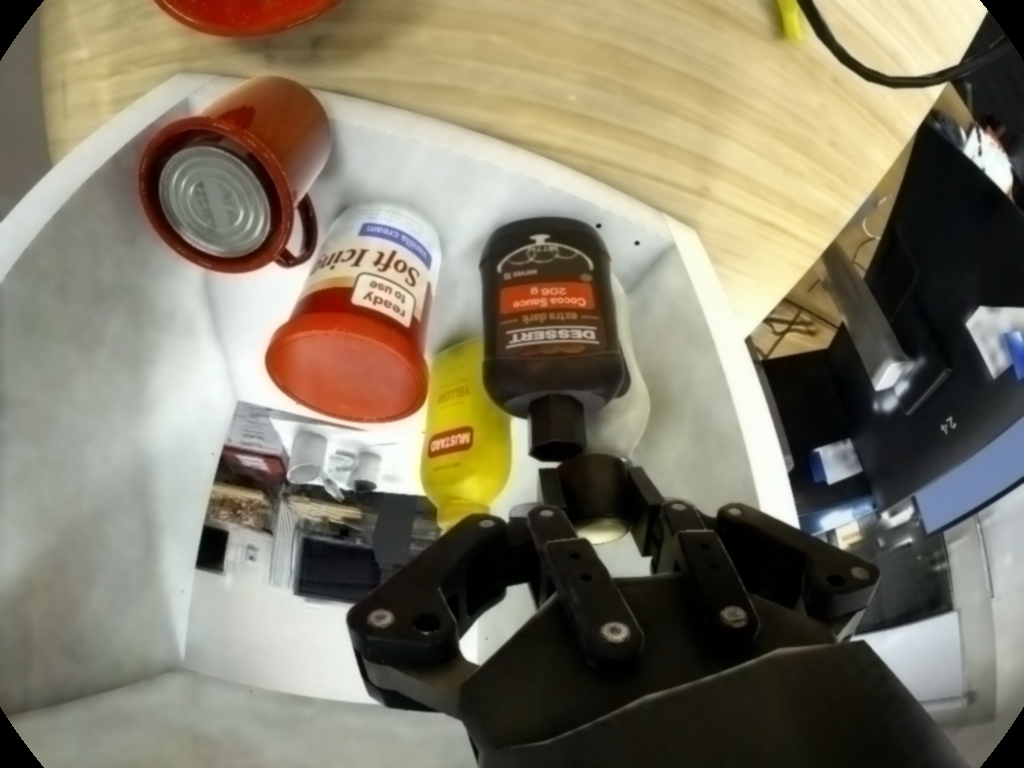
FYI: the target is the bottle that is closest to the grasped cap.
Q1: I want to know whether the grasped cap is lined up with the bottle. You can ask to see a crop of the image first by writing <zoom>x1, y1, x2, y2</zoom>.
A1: <zoom>480, 380, 680, 580</zoom>
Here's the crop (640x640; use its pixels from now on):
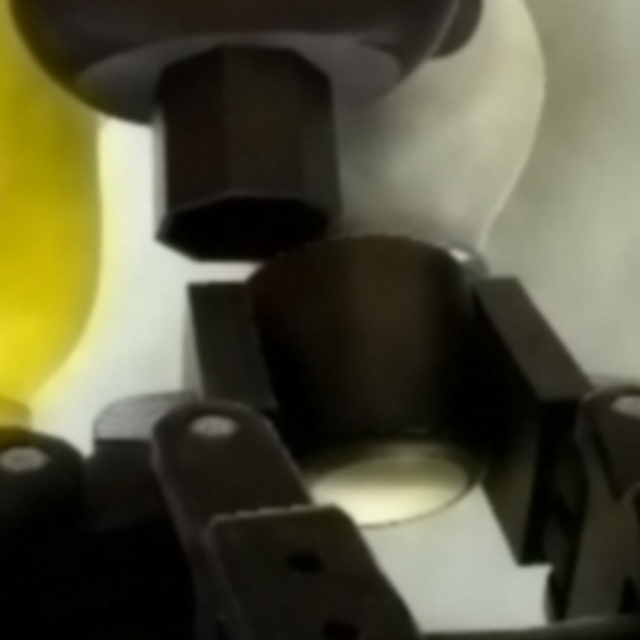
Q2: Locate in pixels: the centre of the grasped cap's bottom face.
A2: [351, 305]
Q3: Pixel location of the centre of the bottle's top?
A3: [247, 229]
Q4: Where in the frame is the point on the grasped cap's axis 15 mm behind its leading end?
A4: [363, 405]
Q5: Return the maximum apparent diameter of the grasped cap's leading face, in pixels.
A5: 245
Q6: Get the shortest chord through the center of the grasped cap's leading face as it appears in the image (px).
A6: 131
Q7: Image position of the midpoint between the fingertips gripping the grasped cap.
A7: [348, 350]
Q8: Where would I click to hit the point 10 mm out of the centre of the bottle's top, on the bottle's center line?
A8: [251, 297]
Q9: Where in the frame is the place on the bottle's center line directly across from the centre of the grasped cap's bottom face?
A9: [252, 324]
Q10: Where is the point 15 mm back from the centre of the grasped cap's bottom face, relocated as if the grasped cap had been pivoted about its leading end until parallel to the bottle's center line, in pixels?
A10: [359, 415]
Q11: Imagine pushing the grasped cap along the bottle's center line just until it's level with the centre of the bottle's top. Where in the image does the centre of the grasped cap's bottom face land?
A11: [343, 208]
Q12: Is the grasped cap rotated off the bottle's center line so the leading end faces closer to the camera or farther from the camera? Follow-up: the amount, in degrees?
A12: 13 deg farther
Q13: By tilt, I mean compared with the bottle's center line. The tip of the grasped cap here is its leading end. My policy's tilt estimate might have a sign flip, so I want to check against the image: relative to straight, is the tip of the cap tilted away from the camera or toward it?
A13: The tip is tilted away from the camera.
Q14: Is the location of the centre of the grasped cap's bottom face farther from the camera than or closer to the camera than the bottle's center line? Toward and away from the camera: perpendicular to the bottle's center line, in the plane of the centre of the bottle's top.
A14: Closer
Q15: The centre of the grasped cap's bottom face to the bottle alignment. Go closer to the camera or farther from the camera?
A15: Farther
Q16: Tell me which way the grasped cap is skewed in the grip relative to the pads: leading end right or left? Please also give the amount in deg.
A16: 0 deg
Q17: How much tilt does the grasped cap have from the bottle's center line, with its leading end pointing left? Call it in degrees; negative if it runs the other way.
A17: 2
